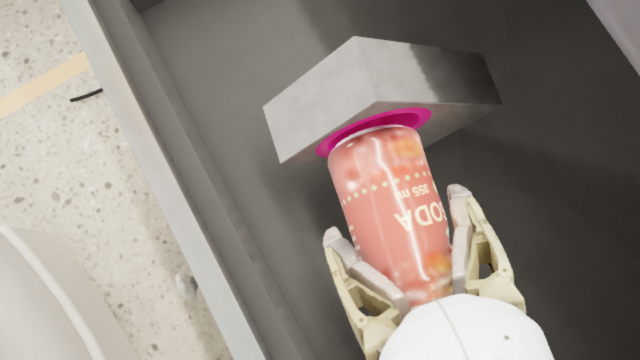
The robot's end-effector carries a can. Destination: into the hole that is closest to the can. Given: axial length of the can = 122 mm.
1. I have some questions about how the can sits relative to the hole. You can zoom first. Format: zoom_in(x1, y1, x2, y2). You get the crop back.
zoom_in(190, 20, 510, 340)
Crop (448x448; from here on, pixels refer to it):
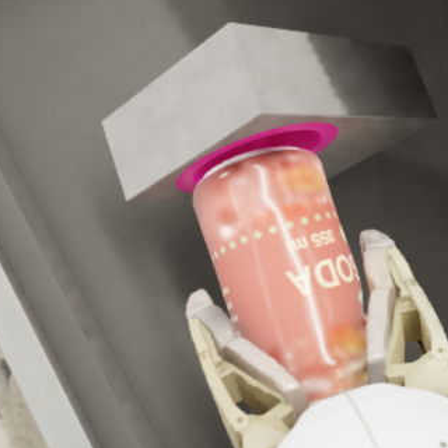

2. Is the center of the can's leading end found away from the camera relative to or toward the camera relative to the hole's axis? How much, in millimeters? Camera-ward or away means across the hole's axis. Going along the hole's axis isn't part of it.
Hard to tell from this view: probably between 1.0 mm toward and 11.0 mm away. I'd look again from closer, or from another side.

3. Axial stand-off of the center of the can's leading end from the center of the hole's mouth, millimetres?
0.1 mm

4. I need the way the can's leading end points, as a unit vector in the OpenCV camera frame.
[-0.30, -0.93, 0.22]

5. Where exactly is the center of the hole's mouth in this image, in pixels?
(257, 159)

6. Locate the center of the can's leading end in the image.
(250, 164)

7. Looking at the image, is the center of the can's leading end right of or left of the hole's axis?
Left

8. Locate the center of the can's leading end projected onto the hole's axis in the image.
(257, 159)

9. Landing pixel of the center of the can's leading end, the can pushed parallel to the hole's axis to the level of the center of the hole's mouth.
(250, 164)
